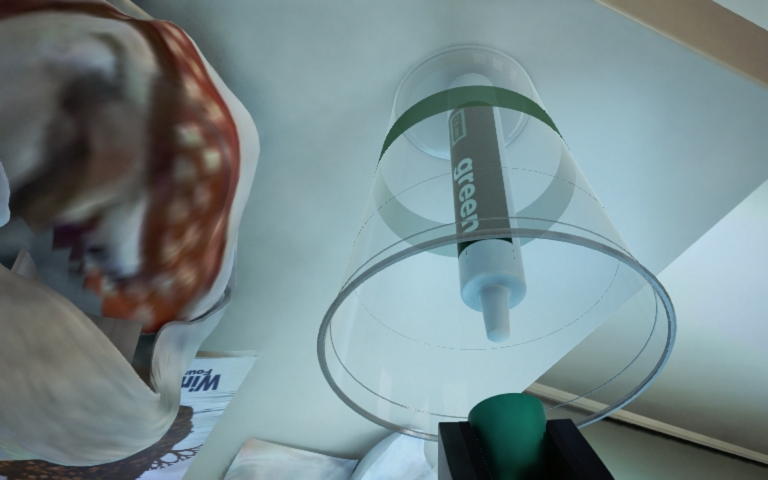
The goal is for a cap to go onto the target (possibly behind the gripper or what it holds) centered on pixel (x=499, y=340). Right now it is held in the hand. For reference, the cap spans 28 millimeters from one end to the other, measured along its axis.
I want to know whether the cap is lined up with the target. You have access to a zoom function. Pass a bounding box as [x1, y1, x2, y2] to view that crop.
[360, 180, 660, 480]
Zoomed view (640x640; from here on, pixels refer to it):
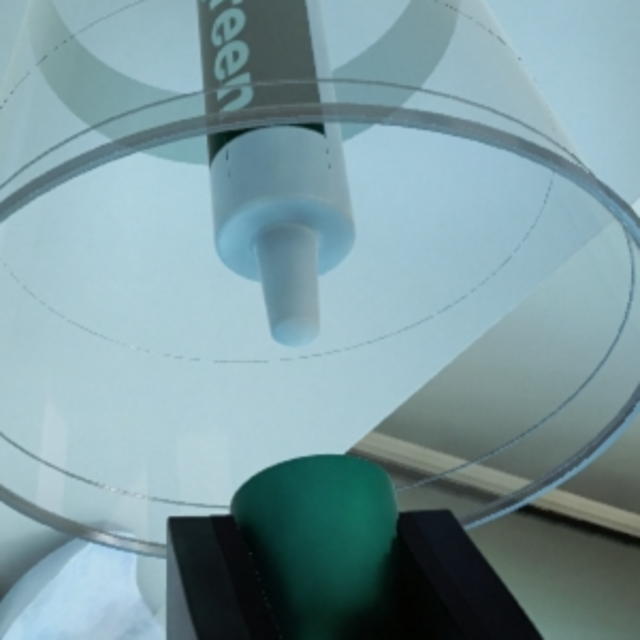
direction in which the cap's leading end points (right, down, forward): [0.01, -0.74, 0.68]
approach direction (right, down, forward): [0.01, -0.71, 0.70]
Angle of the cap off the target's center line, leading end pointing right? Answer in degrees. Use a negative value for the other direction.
0.5
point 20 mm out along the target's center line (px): (315, 487)
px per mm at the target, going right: 8.4
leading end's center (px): (309, 493)
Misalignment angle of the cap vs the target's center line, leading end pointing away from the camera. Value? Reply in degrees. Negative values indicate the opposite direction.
-1.8
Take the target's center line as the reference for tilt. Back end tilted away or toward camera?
away
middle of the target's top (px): (297, 341)
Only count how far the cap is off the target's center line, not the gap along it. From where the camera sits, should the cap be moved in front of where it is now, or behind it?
behind
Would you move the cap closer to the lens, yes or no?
No
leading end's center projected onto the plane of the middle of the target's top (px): (285, 301)
